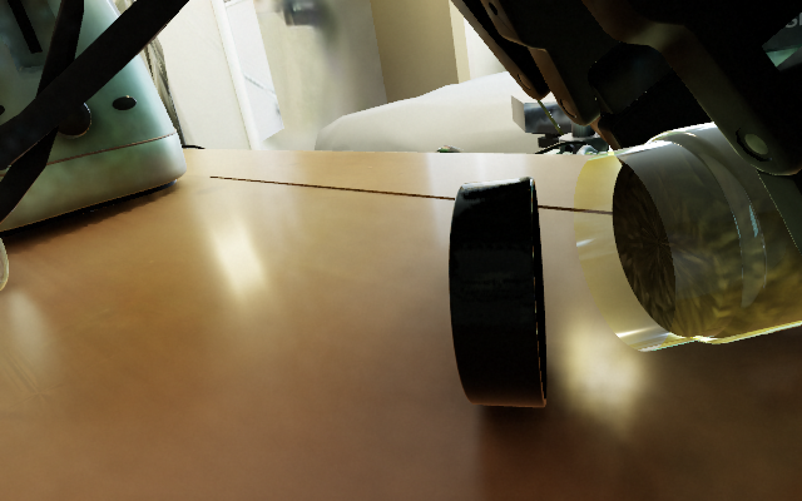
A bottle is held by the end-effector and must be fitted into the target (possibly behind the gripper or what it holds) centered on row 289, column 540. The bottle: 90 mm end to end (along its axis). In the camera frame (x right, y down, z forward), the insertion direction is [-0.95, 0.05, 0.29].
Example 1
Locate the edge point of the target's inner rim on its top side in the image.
[534, 183]

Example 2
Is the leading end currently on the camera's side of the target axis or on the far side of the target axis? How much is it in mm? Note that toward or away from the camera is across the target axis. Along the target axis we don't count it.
Unclear from this view: probably between 4 mm to the camera's side and 16 mm to the far side. A closer look or another angle would help.

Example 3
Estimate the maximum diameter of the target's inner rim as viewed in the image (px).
218

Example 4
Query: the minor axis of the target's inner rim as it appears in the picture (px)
10

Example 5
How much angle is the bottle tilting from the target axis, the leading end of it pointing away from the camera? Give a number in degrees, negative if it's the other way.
-19

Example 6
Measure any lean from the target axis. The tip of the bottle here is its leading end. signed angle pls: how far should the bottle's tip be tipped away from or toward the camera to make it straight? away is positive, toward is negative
+19°

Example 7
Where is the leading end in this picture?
[615, 252]

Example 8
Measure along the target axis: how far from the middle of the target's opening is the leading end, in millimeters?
15 mm

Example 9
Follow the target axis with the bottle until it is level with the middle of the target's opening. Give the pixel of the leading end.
[539, 256]
